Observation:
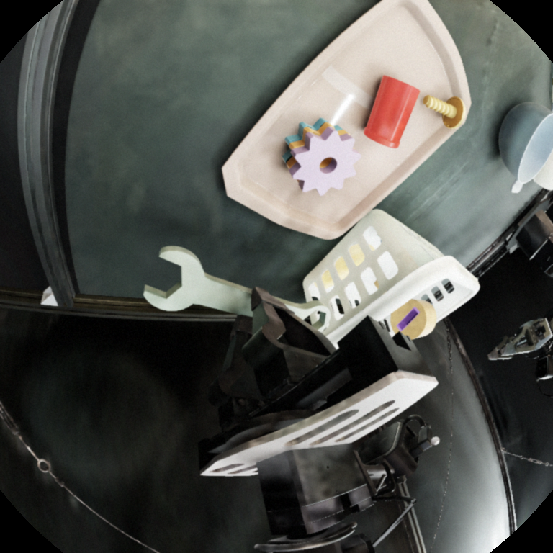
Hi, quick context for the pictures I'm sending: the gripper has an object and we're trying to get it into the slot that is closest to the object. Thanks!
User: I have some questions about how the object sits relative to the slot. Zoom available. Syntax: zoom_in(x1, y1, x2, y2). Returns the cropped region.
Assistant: zoom_in(210, 170, 530, 490)
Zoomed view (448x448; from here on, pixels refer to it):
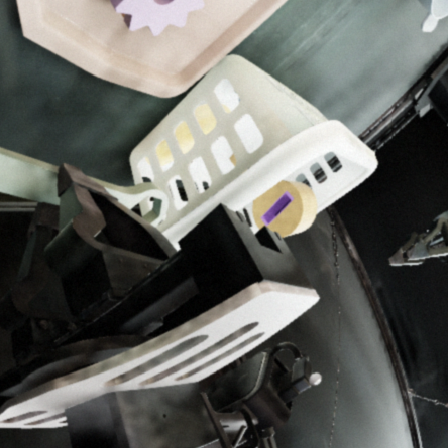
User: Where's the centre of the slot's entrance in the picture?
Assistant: (276, 208)
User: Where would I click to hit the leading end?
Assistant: (159, 214)
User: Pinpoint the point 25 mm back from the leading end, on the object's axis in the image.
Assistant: (135, 207)
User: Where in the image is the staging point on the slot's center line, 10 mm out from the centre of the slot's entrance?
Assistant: (273, 209)
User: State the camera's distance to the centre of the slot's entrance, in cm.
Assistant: 40.0 cm
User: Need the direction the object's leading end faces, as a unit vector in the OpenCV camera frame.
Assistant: [0.77, 0.30, 0.56]
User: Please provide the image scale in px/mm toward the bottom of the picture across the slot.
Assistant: 0.9
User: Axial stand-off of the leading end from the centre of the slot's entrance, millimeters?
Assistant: Hard to tell from this far: about 177 to 218 mm. A closer look would help.
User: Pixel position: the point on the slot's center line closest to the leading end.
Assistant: (164, 215)
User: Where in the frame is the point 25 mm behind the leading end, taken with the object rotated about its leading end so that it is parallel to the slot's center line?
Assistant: (133, 215)
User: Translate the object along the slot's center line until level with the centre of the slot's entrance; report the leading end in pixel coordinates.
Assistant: (273, 208)
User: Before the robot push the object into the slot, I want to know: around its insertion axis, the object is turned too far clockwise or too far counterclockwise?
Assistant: Too far counterclockwise
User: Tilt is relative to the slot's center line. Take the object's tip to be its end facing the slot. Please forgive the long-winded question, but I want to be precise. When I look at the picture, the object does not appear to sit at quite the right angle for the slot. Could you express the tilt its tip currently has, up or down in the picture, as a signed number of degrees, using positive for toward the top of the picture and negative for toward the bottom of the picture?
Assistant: -11°
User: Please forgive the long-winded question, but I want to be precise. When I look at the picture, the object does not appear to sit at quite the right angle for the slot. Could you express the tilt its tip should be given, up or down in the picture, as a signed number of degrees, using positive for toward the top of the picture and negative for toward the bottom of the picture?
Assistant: +11°
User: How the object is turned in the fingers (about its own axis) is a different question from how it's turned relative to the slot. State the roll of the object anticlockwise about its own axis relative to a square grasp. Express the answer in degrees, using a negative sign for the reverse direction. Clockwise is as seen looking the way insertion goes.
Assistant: 15
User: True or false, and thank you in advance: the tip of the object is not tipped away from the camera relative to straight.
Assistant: False
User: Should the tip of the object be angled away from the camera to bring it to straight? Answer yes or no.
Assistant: no
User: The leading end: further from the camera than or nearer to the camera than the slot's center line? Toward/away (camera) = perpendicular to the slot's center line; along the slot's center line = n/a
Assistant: Further
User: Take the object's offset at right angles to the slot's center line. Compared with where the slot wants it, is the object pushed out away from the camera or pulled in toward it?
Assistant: Pushed out
